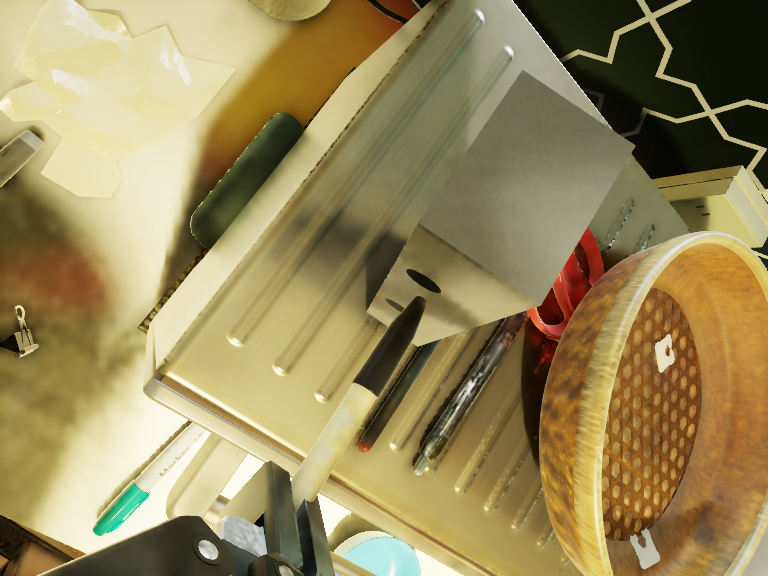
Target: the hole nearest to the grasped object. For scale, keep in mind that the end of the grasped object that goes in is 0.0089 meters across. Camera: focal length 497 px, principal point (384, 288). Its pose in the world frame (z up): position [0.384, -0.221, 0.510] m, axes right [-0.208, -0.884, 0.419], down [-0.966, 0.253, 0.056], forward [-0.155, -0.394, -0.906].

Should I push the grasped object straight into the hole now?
No. Tilt the grasped object's tail end 9.6° further from the camera, pivoting on its leading end. Shift the grasped object 0.3 cm to the left. Then slide it straight in.
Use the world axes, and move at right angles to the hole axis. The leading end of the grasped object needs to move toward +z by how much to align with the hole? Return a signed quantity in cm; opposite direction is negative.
-0.1
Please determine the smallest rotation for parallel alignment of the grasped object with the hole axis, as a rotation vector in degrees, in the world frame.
[-7, -6, 3]
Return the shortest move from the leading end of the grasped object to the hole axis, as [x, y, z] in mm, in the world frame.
[2.0, 1.7, -0.8]
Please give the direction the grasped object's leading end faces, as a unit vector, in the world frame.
[0.58, -0.80, -0.16]
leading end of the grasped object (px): (421, 299)
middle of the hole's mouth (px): (423, 281)
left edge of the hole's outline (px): (406, 270)
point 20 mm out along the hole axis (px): (388, 333)
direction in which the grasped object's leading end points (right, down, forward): [0.52, -0.77, 0.37]
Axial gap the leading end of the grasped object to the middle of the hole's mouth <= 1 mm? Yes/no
no
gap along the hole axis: 0.5 cm
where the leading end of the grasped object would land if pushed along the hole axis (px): (430, 286)
